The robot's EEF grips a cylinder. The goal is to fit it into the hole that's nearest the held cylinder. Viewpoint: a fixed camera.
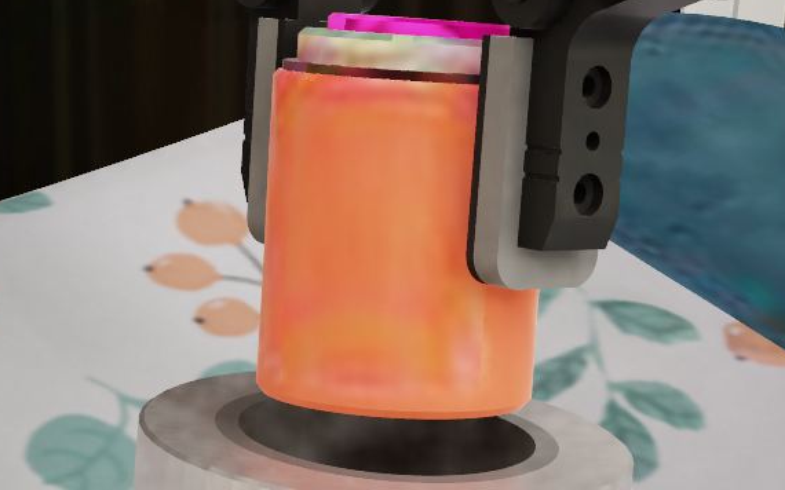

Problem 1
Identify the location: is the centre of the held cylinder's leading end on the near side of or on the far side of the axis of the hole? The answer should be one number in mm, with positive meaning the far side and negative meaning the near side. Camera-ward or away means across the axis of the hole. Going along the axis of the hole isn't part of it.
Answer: 0

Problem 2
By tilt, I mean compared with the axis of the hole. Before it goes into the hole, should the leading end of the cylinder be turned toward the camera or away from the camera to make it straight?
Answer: away

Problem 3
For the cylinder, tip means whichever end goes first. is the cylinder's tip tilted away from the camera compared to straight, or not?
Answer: no

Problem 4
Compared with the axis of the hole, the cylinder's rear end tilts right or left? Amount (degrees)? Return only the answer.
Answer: left, 2 deg

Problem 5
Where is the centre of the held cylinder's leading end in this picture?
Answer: (393, 395)

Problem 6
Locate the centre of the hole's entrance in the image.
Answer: (386, 431)

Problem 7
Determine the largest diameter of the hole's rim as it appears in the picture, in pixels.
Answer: 299 px

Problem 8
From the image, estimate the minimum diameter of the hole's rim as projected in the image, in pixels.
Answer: 80 px

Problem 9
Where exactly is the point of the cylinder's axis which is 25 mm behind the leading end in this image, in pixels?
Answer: (403, 240)

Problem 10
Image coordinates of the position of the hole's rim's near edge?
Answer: (382, 473)

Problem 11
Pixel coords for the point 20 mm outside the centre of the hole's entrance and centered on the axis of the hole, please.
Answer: (398, 310)

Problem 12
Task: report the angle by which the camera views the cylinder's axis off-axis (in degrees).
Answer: 81 deg

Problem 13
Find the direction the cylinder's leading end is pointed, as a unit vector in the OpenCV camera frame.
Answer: [-0.06, 0.99, 0.09]

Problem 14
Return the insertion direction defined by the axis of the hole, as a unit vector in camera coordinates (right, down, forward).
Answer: [-0.09, 0.98, 0.18]

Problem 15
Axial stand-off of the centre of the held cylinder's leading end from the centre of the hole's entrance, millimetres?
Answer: 6 mm

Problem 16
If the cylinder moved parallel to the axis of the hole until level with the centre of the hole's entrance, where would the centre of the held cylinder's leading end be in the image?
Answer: (389, 431)

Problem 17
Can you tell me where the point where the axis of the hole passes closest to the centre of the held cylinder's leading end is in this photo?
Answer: (390, 395)
